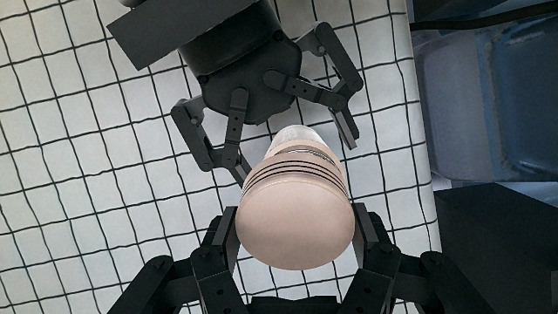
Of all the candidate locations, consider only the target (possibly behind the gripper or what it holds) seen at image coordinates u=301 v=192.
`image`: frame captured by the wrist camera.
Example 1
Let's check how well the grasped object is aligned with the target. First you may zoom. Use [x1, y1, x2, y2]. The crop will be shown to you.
[190, 90, 370, 270]
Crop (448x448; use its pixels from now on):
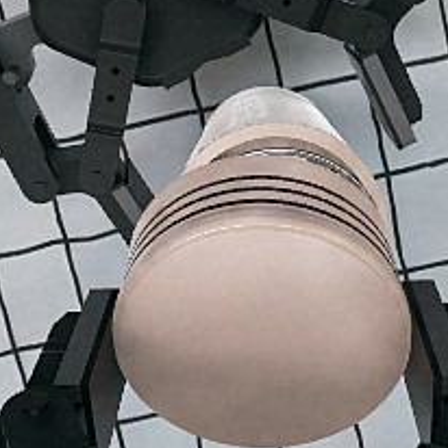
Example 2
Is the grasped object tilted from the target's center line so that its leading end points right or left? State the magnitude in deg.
right, 2°
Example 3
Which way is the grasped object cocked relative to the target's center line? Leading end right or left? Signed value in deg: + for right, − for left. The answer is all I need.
2
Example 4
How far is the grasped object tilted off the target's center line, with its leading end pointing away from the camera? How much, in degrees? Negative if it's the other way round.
-19
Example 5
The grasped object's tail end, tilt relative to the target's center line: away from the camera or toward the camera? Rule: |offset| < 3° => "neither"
away
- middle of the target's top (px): [278, 253]
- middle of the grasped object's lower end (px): [260, 270]
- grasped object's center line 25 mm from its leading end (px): [260, 340]
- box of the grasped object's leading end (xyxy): [129, 154, 394, 368]
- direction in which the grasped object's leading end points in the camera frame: [0.04, -0.49, 0.87]
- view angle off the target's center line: 16°
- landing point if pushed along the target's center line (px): [260, 254]
